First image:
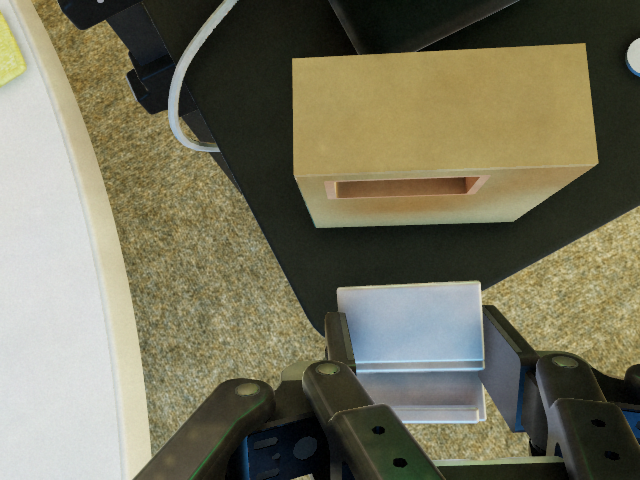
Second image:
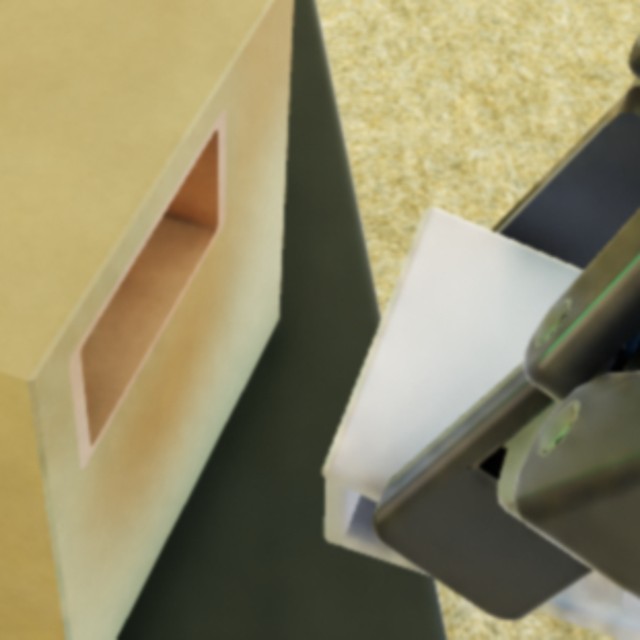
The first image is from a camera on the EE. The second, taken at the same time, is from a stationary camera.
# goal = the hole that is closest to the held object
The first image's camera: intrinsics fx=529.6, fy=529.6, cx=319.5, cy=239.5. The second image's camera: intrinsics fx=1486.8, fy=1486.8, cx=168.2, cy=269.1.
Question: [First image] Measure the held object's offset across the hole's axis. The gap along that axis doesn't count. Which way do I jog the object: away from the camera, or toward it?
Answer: toward
